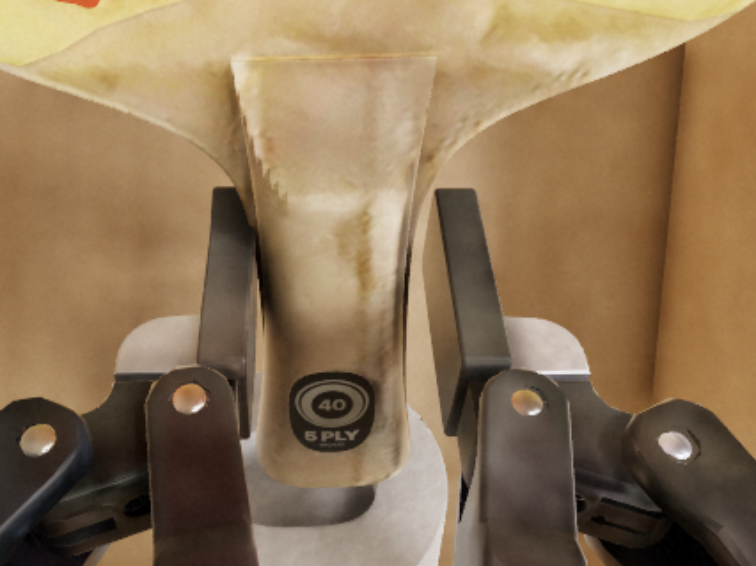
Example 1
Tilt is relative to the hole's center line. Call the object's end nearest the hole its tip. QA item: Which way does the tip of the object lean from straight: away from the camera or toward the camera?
The tip leans 5° away from the camera.

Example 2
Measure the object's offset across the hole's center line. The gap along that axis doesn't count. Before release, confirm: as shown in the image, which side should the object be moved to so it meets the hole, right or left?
Left

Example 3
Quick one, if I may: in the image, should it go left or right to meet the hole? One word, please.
left

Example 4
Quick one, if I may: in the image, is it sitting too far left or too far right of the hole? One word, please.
right
